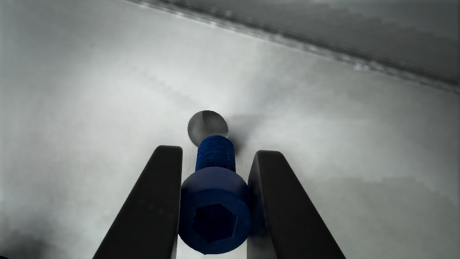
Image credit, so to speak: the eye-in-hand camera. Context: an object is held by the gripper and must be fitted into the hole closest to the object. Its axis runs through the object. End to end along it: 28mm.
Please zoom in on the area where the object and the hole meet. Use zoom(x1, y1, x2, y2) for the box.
zoom(130, 90, 270, 230)
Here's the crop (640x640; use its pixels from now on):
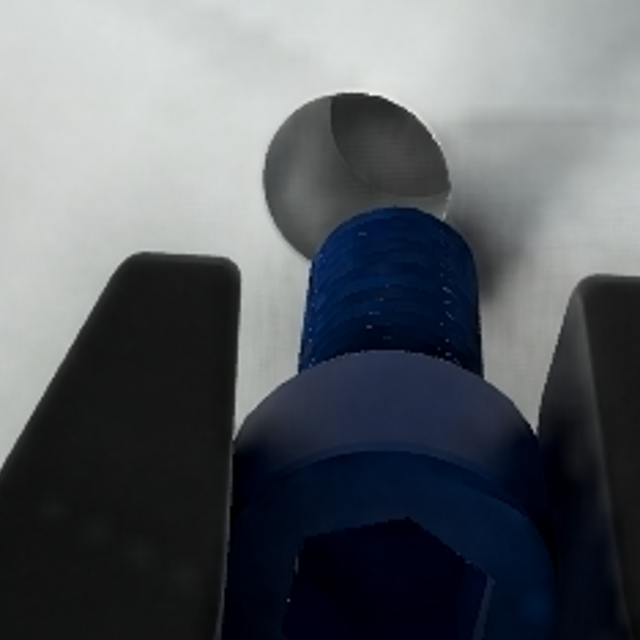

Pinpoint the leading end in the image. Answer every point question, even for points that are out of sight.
[394, 279]

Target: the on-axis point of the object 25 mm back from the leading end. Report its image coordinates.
[385, 558]

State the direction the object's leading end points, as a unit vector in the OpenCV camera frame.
[-0.02, -0.36, 0.93]

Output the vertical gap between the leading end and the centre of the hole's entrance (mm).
1.2 mm

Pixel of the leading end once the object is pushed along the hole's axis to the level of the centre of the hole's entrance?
[398, 272]

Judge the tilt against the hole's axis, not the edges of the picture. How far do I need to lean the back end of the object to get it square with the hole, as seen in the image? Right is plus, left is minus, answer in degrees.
-11°

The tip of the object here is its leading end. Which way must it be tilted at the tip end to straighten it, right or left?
right

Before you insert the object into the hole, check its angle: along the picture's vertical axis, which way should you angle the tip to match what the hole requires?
Down

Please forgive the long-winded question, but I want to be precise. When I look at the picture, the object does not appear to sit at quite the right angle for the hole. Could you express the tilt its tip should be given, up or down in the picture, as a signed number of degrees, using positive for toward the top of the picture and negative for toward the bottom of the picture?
-6°

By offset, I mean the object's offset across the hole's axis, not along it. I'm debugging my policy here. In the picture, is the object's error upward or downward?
Downward

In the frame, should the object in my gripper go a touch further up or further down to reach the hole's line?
up
